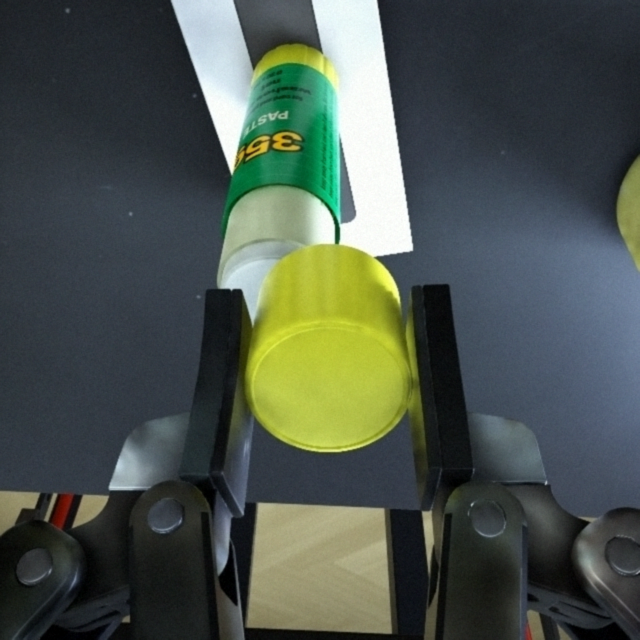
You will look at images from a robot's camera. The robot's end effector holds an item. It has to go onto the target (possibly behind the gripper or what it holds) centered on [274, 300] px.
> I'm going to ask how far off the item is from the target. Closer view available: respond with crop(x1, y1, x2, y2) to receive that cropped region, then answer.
crop(140, 110, 480, 450)
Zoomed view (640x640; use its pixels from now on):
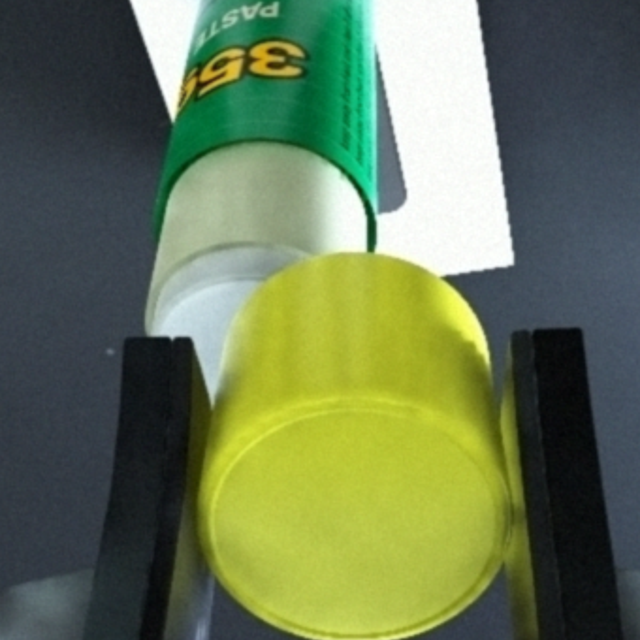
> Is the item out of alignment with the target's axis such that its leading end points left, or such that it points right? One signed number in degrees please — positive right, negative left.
1
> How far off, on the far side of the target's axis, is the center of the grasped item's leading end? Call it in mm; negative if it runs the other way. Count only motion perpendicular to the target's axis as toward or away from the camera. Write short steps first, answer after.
Leading end at (355,372), target at (253,357)
Gap along the axis ≈ 5.8 mm
Pushed straight on, it lands at (355,338)
Its miss has a component of 24.7 px closer to the camera
Scale that way ≈ 6.34 px/mm
Offset = 24.7 / 6.34 = 3.9 mm
So: -3.9
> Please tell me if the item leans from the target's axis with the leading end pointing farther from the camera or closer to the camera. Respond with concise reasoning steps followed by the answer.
If it were straight, the item would be seen about 43° from end-on
It's seen about 31° from end-on
Its back end leans 43 - 31 = 12° closer to the camera, so its leading end points farther from the camera
So: Farther
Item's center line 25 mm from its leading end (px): (354,504)
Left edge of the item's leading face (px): (221,364)
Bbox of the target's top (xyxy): [148, 274, 358, 431]
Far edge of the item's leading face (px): (346,480)
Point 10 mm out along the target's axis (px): (247,416)
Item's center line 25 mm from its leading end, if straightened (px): (353,543)
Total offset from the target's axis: 12.5 mm
